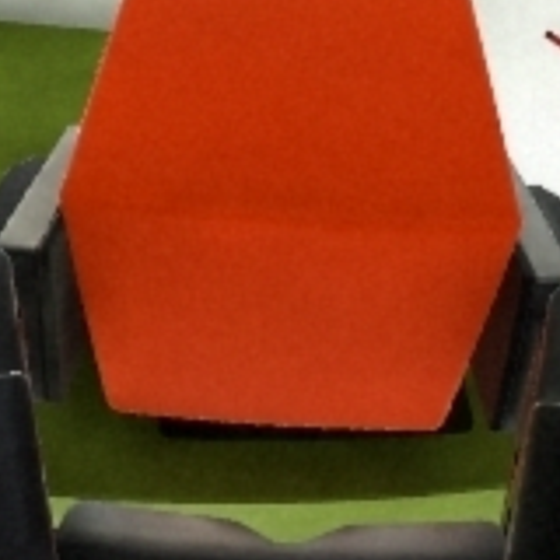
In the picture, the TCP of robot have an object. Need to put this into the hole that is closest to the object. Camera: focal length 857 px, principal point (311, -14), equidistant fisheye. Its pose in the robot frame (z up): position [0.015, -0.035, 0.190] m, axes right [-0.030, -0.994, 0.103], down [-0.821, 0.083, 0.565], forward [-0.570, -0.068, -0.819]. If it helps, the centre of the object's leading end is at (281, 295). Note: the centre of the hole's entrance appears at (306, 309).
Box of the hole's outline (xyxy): [157, 193, 476, 438]
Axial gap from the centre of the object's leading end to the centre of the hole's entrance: 7.5 mm
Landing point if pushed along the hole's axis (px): (274, 320)
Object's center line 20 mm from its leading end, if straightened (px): (301, 218)

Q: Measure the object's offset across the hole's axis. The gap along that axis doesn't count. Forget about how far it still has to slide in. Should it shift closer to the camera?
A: No

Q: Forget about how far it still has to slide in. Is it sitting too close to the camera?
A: Yes

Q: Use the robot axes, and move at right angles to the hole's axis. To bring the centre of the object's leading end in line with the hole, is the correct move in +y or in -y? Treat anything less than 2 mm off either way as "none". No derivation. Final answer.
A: -y

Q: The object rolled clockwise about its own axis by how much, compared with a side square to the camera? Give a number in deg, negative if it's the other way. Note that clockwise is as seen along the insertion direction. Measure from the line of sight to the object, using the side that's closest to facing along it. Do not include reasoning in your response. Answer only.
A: -1

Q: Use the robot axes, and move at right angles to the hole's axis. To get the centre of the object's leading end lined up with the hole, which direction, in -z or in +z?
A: -z

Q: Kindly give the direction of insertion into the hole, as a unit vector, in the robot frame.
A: [-0.98, 0.20, 0.00]

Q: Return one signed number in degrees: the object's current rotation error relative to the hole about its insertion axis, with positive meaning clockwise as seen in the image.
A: 7

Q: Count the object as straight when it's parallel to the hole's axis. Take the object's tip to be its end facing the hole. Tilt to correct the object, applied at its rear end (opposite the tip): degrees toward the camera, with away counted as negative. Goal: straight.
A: -2°

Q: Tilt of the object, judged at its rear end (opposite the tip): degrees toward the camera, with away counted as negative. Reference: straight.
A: 2°

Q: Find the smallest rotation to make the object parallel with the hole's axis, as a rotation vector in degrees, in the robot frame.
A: [0, 0, -6]

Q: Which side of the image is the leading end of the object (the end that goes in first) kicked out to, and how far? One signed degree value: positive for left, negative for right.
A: -6°

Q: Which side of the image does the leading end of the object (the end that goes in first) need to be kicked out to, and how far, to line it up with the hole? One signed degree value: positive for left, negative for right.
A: 6°
